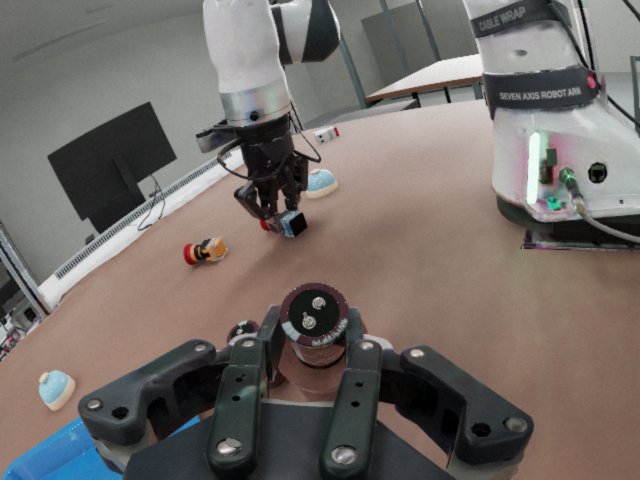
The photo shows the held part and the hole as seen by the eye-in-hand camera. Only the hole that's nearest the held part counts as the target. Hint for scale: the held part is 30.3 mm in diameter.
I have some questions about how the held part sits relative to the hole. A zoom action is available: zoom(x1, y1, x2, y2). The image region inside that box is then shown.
zoom(280, 290, 390, 400)
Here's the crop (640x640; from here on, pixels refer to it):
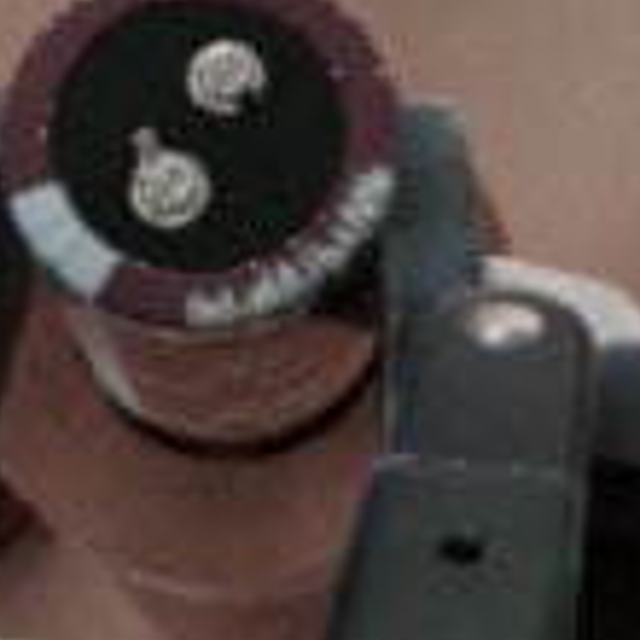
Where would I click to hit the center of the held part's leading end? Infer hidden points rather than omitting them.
(228, 292)
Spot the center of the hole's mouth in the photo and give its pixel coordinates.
(231, 303)
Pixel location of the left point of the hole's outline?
(70, 303)
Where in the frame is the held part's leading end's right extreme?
(385, 289)
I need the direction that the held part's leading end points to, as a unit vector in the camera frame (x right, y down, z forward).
[0.05, 0.55, 0.83]
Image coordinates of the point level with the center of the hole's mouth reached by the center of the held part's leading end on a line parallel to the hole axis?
(230, 302)
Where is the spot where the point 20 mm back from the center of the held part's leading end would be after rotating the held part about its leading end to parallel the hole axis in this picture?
(219, 244)
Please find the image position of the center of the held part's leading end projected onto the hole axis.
(229, 293)
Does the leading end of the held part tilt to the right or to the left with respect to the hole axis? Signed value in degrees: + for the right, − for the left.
1
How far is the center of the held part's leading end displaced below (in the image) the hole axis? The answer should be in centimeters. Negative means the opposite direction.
0.0
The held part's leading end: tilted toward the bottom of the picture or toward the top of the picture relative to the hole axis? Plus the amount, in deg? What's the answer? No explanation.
3° down
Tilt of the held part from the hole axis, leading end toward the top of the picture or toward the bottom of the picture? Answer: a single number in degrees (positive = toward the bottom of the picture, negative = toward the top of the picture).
3
